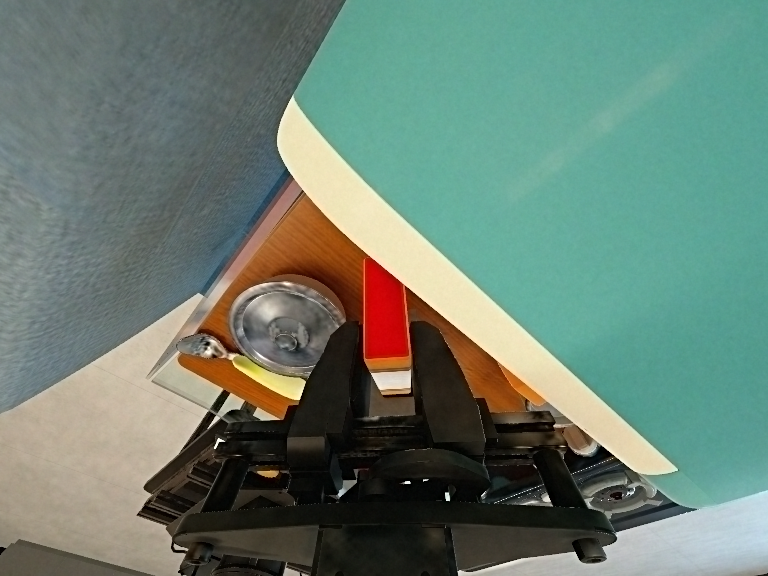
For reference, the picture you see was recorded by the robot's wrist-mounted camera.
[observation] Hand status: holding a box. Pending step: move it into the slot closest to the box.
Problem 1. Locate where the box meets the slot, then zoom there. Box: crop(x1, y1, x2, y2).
crop(290, 260, 490, 460)
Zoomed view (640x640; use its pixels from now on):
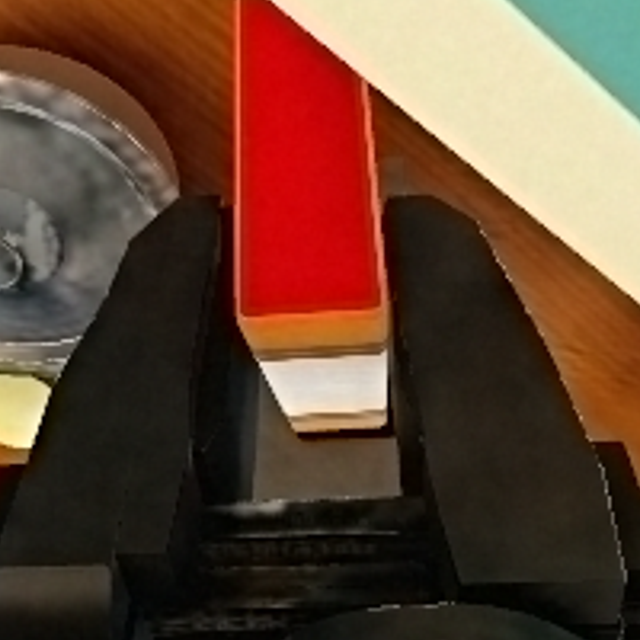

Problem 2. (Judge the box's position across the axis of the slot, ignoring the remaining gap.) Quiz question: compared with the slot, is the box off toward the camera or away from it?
Toward it

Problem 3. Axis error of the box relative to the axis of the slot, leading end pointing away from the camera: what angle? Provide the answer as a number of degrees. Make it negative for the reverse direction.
-1

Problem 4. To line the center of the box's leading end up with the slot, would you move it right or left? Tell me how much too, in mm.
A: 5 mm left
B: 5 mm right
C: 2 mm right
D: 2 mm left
C

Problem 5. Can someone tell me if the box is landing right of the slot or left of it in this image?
It's landing left of it.

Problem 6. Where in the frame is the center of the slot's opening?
[342, 311]

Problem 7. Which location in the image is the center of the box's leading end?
[332, 304]

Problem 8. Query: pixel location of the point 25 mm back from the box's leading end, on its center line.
[325, 261]

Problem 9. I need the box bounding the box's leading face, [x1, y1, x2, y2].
[285, 192, 387, 433]

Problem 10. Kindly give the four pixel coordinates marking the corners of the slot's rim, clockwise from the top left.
[292, 203], [382, 198], [401, 436], [296, 440]

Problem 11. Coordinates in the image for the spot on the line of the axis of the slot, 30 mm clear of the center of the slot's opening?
[335, 265]

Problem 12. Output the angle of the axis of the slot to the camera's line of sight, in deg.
16°

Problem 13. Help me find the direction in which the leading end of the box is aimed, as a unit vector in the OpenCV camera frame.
[0.08, 0.52, 0.85]

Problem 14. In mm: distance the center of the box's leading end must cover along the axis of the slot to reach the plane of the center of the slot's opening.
12 mm

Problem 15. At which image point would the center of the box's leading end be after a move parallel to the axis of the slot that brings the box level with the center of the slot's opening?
[335, 320]

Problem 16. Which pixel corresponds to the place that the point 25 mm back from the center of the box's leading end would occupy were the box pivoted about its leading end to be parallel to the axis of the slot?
[324, 262]

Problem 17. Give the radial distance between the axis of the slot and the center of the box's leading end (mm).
2 mm
